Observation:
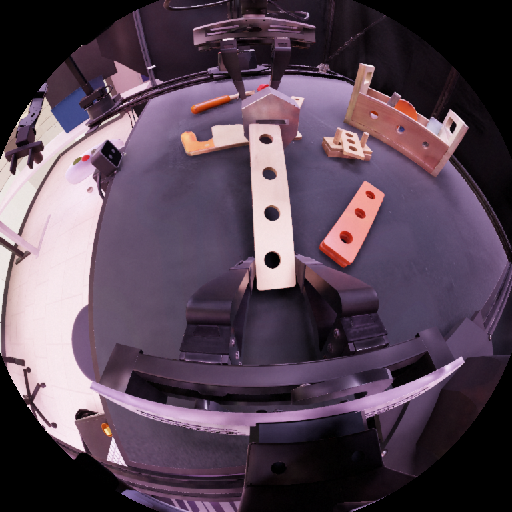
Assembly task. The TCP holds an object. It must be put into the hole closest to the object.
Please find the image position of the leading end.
(264, 125)
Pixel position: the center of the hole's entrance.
(271, 121)
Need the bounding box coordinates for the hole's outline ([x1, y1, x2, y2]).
[255, 119, 286, 124]
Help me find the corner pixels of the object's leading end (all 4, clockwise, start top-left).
(249, 123), (279, 124), (278, 127), (249, 126)
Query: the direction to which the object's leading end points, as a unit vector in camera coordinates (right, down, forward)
[-0.05, -1.00, 0.08]
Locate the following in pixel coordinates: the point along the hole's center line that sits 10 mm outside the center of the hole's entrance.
(272, 126)
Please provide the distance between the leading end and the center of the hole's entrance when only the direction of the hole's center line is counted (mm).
6.0
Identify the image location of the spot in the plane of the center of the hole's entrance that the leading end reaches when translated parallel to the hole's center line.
(263, 122)
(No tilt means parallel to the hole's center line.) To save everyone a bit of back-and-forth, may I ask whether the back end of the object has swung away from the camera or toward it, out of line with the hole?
Away
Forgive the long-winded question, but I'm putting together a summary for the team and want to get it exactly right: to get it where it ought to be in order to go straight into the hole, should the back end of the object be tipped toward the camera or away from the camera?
Toward
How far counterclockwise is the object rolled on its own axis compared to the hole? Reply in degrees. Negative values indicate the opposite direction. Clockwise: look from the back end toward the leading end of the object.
-5.3
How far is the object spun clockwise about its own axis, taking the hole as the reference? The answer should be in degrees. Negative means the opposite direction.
5.3
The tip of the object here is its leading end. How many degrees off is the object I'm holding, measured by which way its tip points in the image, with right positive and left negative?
3.6°
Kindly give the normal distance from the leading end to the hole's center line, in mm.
7.4
